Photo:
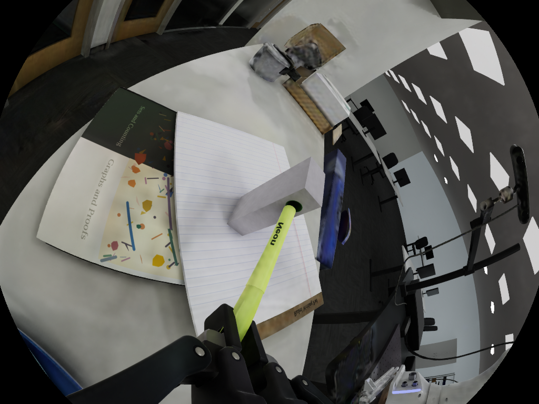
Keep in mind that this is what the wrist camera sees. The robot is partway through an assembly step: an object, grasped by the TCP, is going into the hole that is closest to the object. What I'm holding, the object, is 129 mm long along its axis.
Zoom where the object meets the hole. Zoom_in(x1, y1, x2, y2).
zoom_in(260, 160, 360, 260)
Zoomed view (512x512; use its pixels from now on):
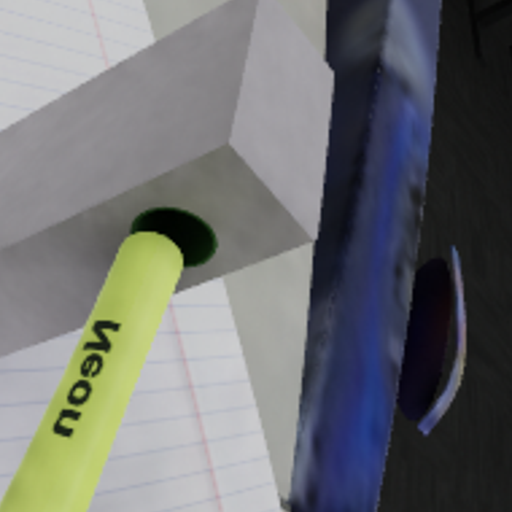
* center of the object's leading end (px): x=155, y=249
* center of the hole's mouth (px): x=173, y=238
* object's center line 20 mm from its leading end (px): x=116, y=337
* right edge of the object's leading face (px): x=184, y=259
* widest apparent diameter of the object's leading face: 62 px
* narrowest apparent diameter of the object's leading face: 41 px
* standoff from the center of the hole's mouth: 2 mm
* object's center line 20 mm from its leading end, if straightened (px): x=129, y=342
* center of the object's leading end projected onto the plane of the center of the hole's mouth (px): x=157, y=240
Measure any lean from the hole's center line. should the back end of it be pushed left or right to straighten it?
right
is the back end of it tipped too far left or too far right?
left
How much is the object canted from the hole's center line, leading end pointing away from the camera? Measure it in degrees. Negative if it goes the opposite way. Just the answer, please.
0.5
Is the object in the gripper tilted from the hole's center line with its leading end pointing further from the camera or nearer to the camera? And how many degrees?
0.5° further
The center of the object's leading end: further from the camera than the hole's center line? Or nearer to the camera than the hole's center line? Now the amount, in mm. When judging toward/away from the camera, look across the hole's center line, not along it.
1 mm further
